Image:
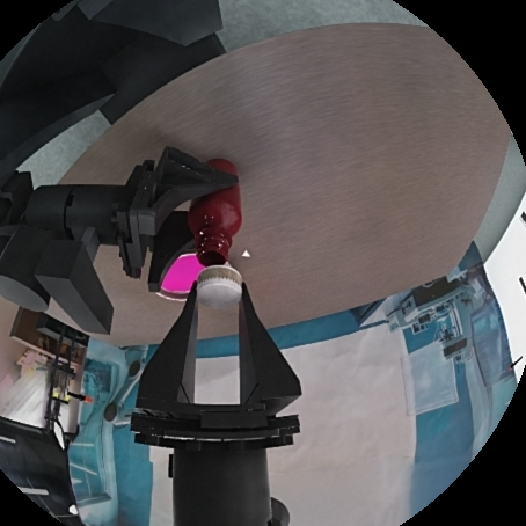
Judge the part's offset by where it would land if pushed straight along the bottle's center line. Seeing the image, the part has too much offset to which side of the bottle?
The right
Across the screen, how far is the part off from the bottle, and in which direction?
6.1 mm to the right
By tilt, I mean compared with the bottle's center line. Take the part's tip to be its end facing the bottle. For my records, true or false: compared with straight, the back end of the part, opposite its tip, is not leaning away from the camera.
True
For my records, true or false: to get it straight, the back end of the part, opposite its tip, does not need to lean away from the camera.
False
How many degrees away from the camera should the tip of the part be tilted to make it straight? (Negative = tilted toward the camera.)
-5.8°
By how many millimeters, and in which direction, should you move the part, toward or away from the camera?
14.7 mm away from the camera
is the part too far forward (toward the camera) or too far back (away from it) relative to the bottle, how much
too far forward, 14.7 mm
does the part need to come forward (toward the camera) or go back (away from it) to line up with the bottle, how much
back, 14.7 mm
